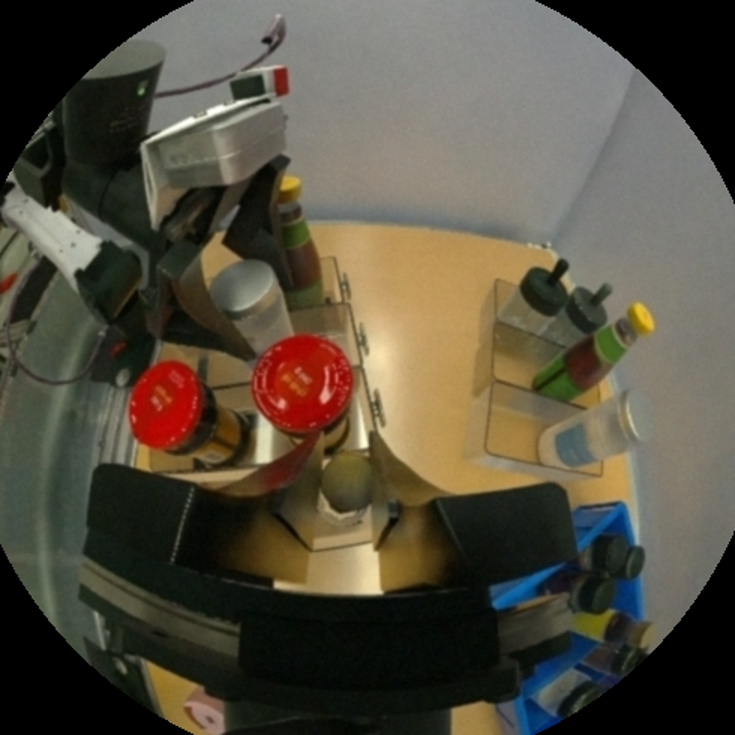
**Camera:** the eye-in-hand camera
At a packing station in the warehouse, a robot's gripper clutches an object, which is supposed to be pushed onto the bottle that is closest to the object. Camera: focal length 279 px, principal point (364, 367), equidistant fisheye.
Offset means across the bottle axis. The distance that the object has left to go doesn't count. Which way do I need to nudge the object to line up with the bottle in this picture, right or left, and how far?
Left, 5 mm
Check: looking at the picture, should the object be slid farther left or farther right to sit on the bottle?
Farther left
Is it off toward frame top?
Yes
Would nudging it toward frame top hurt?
Yes
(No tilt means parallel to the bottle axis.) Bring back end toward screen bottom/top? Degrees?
Toward screen top, 14°
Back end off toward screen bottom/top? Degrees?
Toward screen bottom, 14°
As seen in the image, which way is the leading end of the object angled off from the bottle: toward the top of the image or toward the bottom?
top
